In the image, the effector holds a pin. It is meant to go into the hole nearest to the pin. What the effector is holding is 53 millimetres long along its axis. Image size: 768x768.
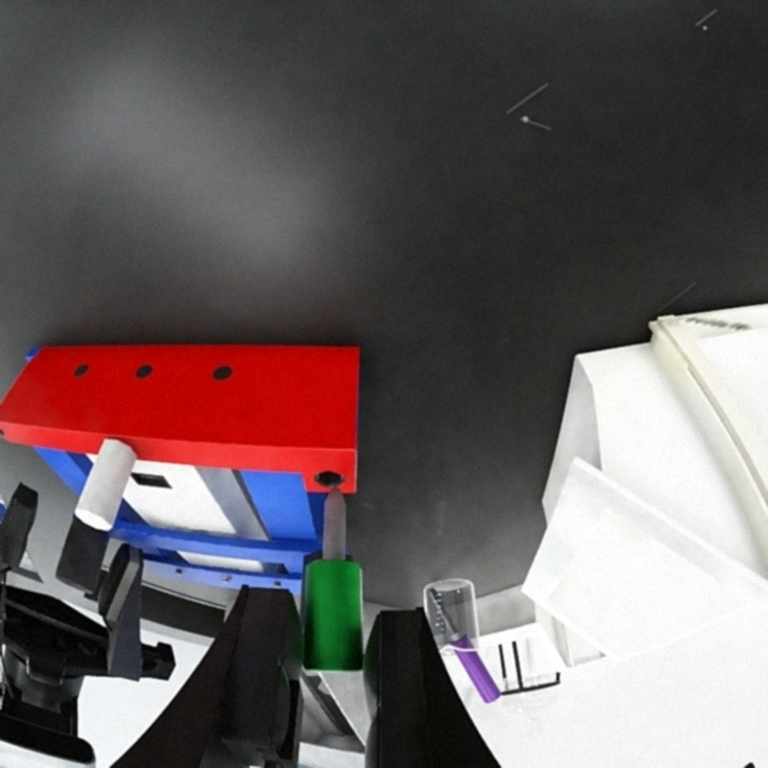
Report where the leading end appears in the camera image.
(335, 488)
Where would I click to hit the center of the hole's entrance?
(329, 479)
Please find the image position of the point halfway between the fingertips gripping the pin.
(335, 616)
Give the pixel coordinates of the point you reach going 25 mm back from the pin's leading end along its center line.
(334, 569)
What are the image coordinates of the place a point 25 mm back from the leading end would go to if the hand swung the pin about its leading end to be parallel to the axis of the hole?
(331, 568)
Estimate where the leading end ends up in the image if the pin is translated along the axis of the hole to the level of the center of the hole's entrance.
(336, 479)
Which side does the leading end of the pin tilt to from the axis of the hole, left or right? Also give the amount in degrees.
1 deg left
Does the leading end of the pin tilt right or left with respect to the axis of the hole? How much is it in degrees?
1 deg left
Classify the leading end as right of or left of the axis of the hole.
Right
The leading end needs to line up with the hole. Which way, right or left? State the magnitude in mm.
2.1 mm left
